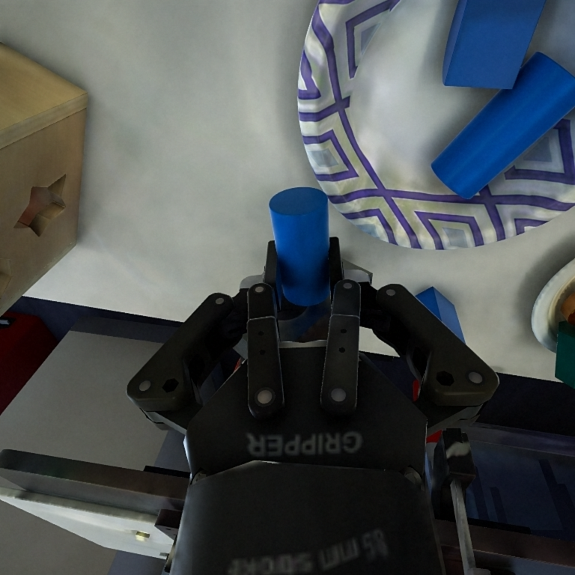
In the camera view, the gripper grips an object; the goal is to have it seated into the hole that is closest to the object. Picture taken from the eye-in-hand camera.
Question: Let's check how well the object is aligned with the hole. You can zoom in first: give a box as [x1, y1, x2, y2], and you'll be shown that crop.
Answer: [190, 180, 390, 380]
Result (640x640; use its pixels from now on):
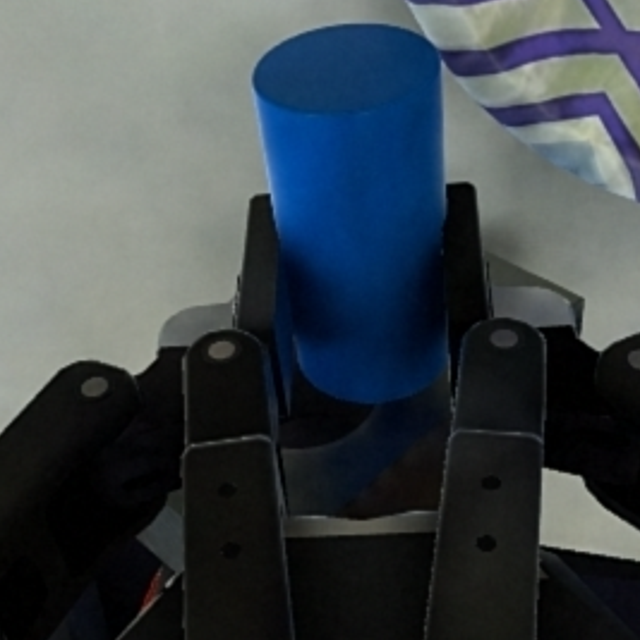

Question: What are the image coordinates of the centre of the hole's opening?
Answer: (302, 391)

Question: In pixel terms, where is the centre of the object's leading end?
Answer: (374, 349)

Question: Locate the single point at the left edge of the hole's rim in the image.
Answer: (226, 399)

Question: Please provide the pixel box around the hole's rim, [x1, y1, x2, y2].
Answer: [227, 340, 377, 448]

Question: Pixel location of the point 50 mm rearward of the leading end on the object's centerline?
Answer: (351, 121)

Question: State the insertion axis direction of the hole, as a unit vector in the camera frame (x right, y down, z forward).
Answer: [0.10, 0.72, 0.68]

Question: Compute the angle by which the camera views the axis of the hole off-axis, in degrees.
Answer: 44°

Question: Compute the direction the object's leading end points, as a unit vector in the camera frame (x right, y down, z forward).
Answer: [0.11, 0.74, 0.67]

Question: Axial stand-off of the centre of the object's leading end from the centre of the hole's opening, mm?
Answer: 9.6 mm

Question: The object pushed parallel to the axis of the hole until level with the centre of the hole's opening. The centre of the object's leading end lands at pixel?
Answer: (376, 384)

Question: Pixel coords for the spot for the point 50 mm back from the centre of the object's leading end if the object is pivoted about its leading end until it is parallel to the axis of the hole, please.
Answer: (356, 124)

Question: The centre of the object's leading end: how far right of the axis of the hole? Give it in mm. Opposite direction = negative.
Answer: 14.9

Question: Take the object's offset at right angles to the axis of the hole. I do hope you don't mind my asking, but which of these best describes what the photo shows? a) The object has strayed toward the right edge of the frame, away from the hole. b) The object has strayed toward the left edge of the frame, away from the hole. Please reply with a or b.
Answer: a

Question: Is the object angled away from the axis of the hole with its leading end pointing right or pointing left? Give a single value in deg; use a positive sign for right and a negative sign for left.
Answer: 1
